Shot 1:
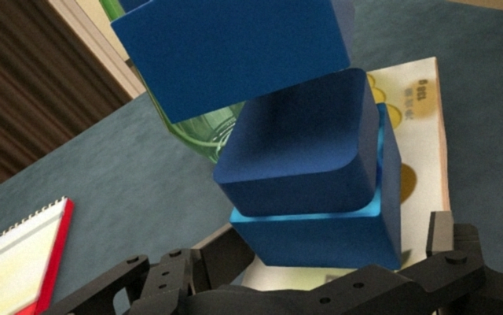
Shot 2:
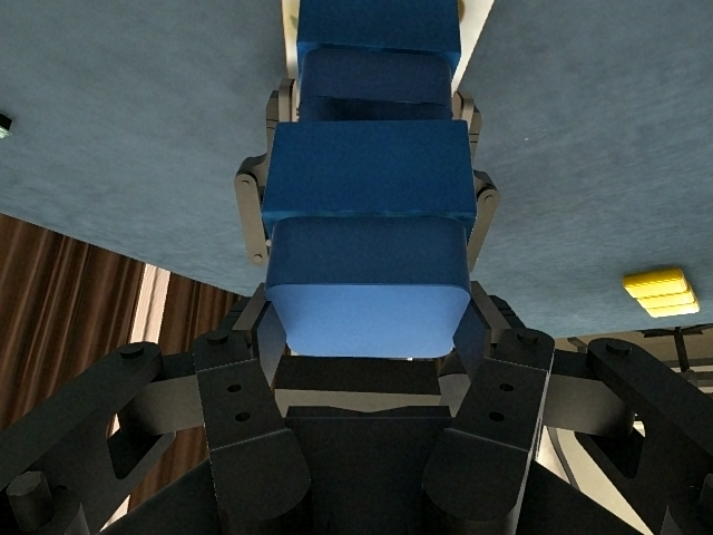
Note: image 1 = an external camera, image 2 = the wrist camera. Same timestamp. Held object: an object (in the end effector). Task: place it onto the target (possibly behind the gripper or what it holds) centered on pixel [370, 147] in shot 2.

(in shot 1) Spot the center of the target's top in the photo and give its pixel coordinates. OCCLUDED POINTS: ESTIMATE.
(288, 122)
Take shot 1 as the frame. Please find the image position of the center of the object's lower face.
(270, 62)
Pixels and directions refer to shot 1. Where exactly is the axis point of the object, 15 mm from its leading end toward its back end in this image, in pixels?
(254, 24)
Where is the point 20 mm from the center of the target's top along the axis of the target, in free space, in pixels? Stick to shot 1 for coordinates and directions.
(268, 82)
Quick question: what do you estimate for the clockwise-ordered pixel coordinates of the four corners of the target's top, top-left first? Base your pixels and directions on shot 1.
(247, 94), (367, 62), (356, 167), (205, 185)
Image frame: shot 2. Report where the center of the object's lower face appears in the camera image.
(371, 184)
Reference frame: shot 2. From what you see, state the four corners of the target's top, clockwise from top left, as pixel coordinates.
(296, 94), (458, 104), (426, 187), (303, 180)
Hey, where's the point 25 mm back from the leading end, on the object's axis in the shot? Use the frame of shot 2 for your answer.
(370, 238)
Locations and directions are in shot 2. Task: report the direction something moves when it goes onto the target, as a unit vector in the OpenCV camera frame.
[0.03, -0.94, 0.35]
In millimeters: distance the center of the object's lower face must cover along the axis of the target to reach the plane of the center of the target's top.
23.0 mm
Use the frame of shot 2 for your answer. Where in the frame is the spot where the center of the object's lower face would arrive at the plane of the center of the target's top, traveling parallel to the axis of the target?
(372, 134)
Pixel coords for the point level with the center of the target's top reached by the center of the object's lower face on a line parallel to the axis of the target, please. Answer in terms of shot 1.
(293, 108)
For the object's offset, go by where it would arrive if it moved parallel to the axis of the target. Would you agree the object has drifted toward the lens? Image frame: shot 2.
Yes
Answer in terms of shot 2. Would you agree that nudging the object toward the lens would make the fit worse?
Yes
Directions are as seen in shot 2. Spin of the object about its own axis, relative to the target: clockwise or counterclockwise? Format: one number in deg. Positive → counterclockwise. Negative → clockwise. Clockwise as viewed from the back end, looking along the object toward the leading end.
6
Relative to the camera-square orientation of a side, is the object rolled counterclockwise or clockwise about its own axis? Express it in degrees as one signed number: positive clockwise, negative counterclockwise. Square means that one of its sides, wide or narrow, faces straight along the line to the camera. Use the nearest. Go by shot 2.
-2
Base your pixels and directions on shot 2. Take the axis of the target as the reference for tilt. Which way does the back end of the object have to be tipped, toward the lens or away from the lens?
Away from the lens
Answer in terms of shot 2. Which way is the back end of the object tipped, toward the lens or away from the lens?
Toward the lens
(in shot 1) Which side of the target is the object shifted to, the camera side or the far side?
The far side, 8.1 mm.
